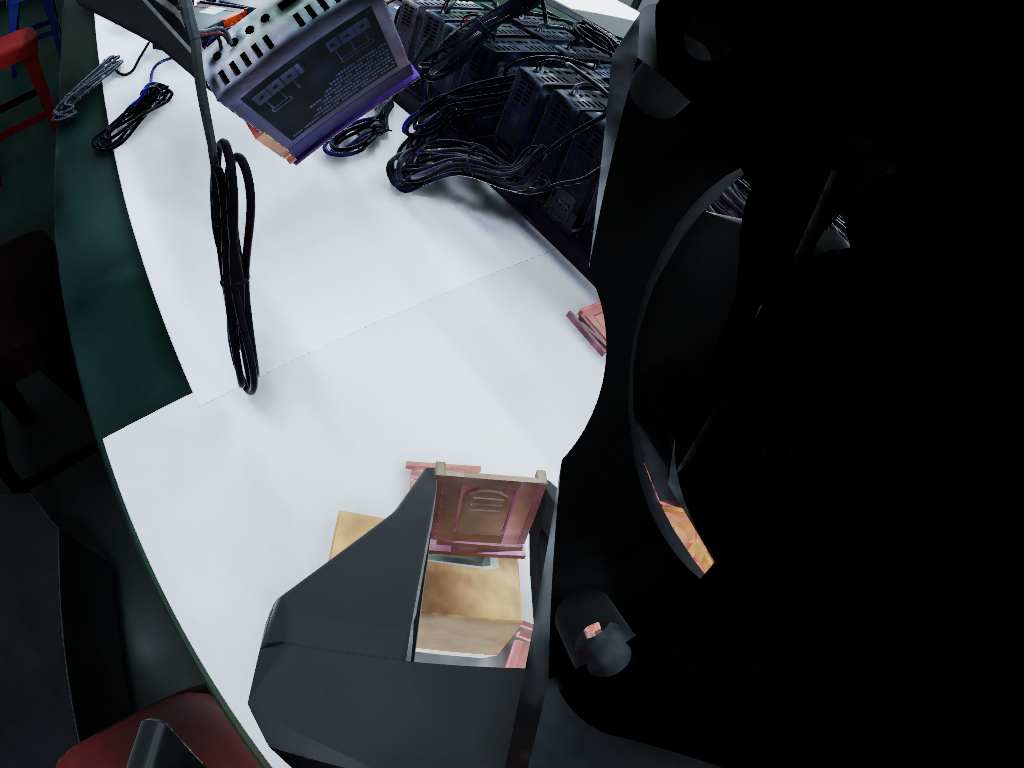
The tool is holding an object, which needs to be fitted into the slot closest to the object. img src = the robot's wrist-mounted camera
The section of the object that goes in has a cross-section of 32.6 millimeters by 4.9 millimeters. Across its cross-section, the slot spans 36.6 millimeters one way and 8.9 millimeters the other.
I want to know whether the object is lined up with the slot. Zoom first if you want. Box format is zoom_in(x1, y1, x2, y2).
zoom_in(290, 380, 590, 680)
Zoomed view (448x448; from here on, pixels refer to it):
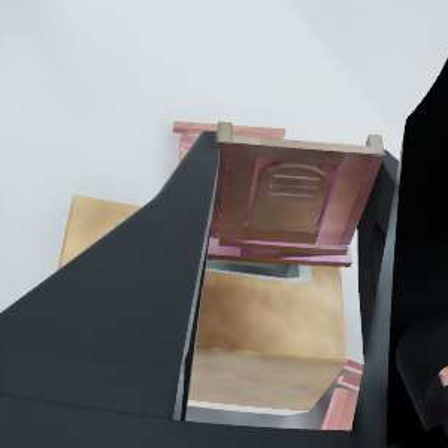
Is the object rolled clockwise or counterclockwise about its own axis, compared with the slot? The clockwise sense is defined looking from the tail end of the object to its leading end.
counterclockwise
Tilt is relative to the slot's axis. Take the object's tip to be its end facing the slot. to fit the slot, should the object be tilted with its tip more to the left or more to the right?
left
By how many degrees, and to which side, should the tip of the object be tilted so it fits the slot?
5° to the left
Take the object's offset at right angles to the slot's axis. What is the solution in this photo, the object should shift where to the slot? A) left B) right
A
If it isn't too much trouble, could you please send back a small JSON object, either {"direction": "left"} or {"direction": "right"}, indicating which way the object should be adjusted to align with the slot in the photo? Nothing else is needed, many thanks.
{"direction": "left"}
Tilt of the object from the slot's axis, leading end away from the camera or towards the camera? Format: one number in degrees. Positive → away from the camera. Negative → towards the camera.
0
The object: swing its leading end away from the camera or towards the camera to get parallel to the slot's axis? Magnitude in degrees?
0°
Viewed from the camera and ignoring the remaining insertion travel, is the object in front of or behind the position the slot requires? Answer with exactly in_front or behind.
in_front
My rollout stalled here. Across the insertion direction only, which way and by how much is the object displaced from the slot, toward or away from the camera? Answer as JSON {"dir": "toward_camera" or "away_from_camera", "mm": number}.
{"dir": "toward_camera", "mm": 1.3}
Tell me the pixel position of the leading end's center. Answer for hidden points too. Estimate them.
(271, 255)
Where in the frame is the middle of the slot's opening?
(216, 251)
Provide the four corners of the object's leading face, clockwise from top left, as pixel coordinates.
(192, 241), (348, 251), (350, 267), (191, 258)
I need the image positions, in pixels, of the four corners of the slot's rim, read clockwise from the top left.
(133, 220), (298, 245), (299, 280), (128, 255)
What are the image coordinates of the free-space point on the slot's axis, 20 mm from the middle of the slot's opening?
(233, 198)
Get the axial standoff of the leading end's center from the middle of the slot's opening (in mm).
8.0
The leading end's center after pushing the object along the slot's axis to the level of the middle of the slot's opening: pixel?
(263, 274)
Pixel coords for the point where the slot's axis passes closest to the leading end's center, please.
(222, 231)
